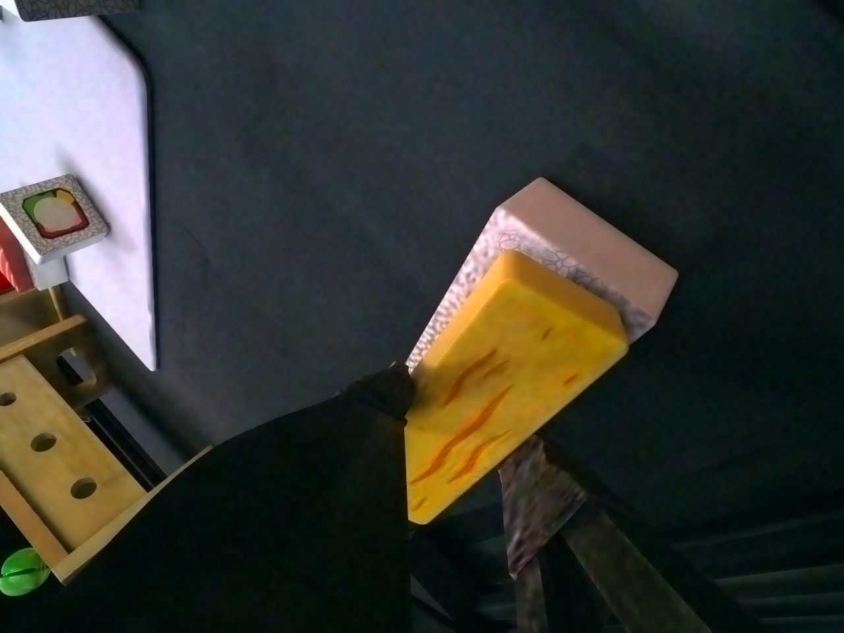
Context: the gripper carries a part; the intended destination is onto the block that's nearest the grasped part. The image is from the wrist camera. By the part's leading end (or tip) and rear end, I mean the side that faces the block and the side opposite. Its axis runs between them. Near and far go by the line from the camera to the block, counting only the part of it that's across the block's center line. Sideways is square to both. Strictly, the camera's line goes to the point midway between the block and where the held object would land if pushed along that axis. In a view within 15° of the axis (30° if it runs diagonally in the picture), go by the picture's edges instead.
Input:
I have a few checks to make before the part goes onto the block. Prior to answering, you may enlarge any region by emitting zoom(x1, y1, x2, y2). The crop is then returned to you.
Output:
zoom(270, 100, 720, 550)
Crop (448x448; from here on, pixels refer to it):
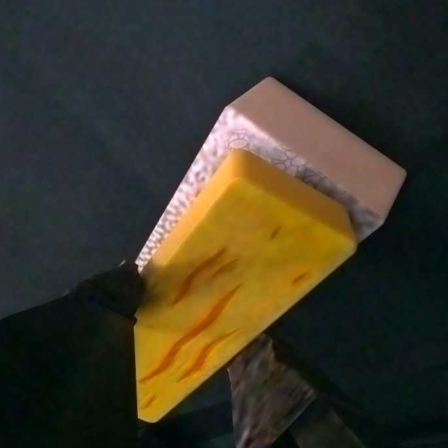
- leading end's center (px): (188, 296)
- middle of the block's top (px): (221, 256)
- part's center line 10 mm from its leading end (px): (184, 331)
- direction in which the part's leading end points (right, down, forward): [0.15, -0.60, 0.79]
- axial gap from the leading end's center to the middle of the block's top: 14.7 mm
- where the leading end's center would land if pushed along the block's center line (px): (219, 260)
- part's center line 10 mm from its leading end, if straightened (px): (164, 324)
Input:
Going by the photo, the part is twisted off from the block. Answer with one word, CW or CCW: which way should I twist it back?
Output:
CCW
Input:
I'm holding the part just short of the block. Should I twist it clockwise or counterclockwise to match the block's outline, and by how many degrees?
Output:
Counterclockwise, 4 degrees.
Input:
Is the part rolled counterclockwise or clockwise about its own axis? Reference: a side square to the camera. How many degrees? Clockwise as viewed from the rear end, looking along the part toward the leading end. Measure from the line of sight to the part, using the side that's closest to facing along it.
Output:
26° clockwise
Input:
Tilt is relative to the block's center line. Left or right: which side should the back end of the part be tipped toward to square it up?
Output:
Left
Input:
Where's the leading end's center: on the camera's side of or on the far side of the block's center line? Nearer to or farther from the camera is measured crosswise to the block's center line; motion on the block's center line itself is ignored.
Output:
far side
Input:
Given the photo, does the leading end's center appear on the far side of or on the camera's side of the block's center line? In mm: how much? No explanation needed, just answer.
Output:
1.6 mm to the far side
